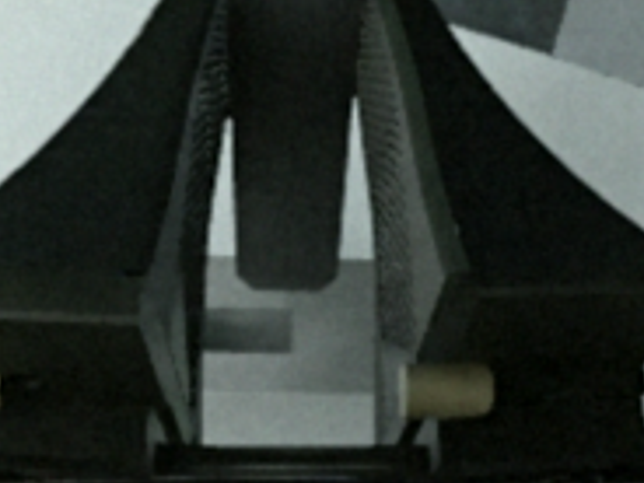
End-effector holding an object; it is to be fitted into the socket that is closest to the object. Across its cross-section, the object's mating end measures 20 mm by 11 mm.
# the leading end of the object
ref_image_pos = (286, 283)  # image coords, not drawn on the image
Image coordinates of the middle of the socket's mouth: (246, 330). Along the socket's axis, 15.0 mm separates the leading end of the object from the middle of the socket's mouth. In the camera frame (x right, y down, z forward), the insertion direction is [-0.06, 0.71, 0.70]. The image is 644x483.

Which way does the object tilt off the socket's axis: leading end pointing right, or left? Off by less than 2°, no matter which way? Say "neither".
neither
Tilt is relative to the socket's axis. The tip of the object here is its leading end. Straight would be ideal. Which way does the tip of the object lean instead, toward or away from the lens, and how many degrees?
Toward the lens, 3.6°
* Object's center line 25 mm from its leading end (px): (288, 193)
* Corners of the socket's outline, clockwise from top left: (200, 306), (294, 309), (294, 354), (196, 351)
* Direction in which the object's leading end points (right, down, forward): [-0.04, 0.75, 0.66]
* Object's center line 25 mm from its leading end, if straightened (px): (291, 199)
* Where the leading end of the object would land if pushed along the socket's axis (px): (284, 324)
